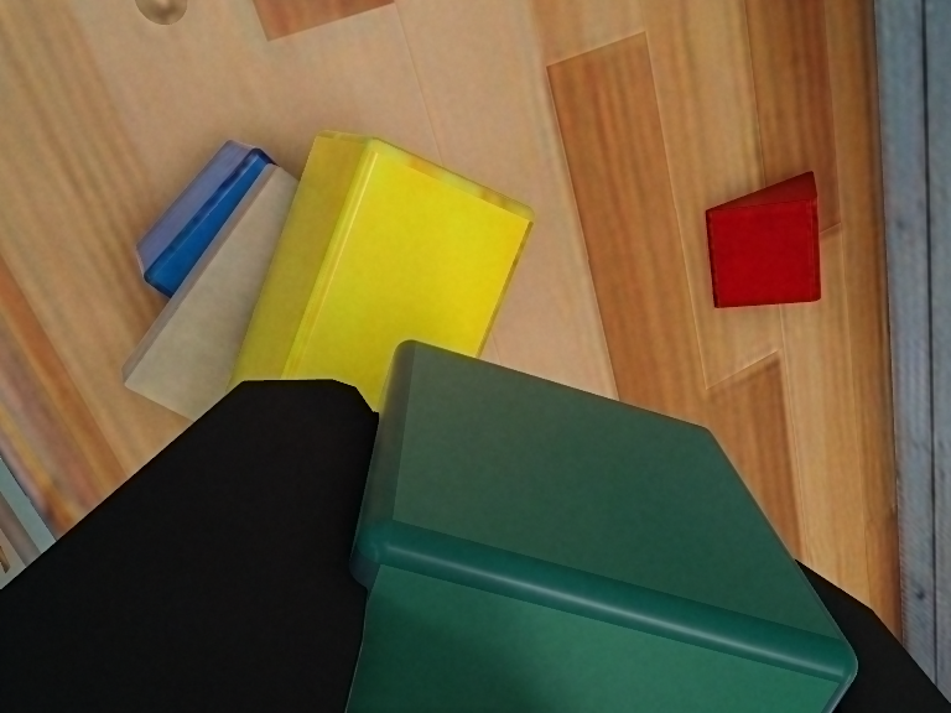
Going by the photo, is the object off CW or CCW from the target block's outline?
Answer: It's off 6° CCW.

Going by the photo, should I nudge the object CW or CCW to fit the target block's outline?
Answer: Nudge it 6° CW.

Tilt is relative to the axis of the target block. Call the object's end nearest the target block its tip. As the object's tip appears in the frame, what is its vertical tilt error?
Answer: Tip tilted up

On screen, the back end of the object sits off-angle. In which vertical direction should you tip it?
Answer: Up

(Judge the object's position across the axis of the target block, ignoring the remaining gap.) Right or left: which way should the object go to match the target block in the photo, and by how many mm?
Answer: Right, 3.0 mm

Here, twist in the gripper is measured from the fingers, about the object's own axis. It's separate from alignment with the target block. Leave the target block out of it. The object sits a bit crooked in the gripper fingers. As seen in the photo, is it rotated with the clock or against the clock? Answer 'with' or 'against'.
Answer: against

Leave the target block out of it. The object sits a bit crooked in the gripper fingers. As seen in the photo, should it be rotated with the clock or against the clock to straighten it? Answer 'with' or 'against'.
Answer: with

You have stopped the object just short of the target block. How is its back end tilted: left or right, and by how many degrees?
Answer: Left, 24°
